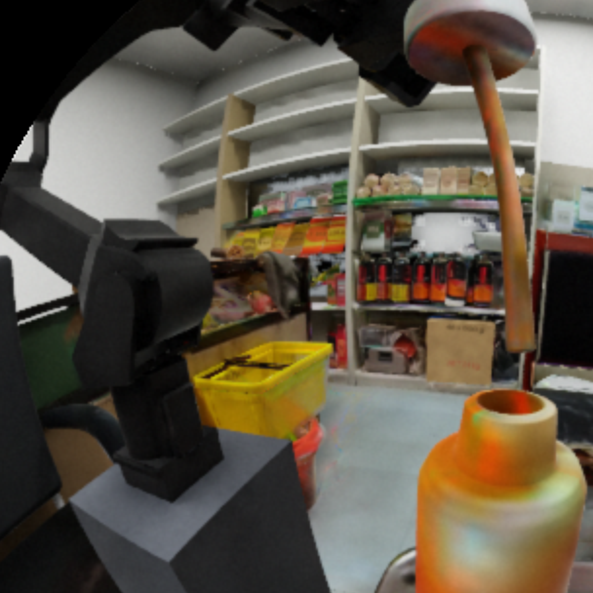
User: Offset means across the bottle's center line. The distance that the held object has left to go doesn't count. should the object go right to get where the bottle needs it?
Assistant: no
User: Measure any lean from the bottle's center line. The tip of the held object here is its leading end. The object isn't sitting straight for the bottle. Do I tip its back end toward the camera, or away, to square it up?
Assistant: Toward
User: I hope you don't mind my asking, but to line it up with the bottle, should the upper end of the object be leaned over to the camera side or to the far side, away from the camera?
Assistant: Camera side
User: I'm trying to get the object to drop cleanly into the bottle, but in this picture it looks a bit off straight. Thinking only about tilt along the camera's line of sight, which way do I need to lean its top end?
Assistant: Toward the camera
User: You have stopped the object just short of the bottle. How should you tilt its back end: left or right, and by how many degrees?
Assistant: Right, 11°
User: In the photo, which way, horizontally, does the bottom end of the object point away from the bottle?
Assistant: Right
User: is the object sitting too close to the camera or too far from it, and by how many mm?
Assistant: too far from the camera, 8.2 mm
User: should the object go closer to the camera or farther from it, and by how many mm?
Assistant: closer to the camera, 8.2 mm
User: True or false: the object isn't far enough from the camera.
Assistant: False
